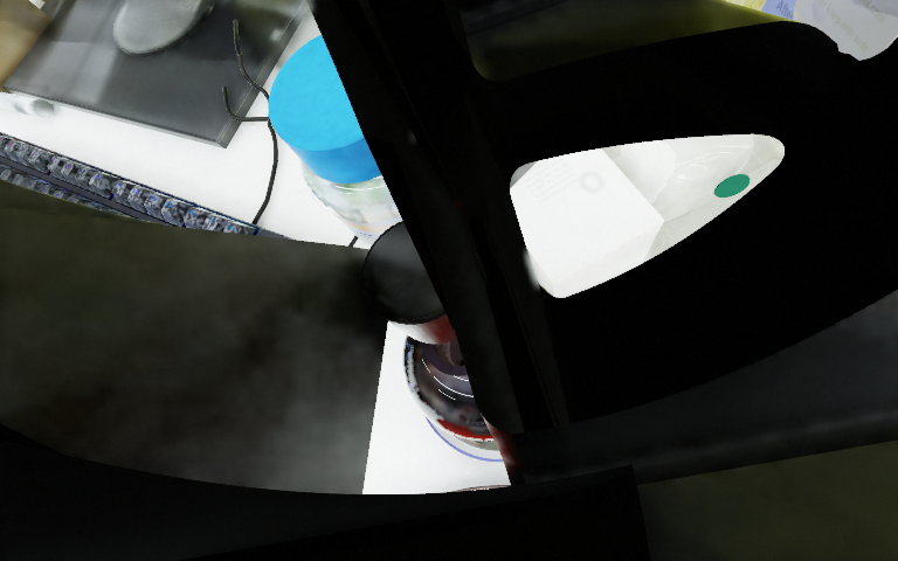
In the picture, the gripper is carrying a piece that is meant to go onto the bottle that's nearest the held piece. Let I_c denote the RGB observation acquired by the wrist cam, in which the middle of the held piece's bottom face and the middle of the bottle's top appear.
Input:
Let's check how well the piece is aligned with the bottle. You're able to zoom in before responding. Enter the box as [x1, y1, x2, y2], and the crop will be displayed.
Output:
[350, 210, 550, 410]
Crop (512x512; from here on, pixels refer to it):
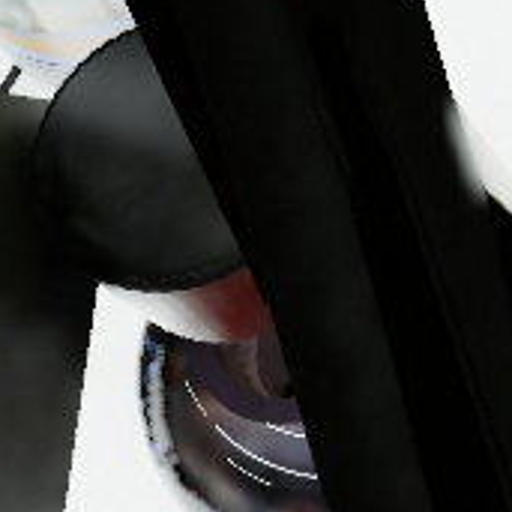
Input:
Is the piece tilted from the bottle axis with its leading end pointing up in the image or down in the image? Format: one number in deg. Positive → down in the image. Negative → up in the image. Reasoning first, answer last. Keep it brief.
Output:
Leading end at (231, 216)
20 mm back along its center line: (170, 142)
If it were straight, that would be at (176, 150)
The difference has a component of 8.6 px up in the image
At about 10.86 px/mm, that's 8.6 / 10.86 = 0.8 mm
Its back end leans asin(0.8 / 20) = 2° that way, so its leading end points down in the image
So: +2
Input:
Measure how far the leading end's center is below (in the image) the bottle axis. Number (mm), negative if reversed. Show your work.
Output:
Leading end at (231, 216), bottle at (282, 322)
Gap along the axis ≈ 10.4 mm
Pushed straight on, it lands at (253, 242)
Its miss has a component of 80.5 px up in the image
Scale that way ≈ 8.82 px/mm
Offset = 80.5 / 8.82 = 9.1 mm
So: -9.1
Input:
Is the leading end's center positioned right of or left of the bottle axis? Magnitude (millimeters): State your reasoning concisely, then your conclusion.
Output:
Leading end at (231, 216), bottle at (282, 322)
Gap along the axis ≈ 10.4 mm
Pushed straight on, it lands at (253, 242)
Its miss has a component of 28.0 px left
Scale that way ≈ 8.84 px/mm
Offset = 28.0 / 8.84 = 3.2 mm
So: 3.2 mm left
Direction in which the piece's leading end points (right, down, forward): [0.24, 0.35, 0.90]
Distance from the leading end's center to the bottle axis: 9.7 mm
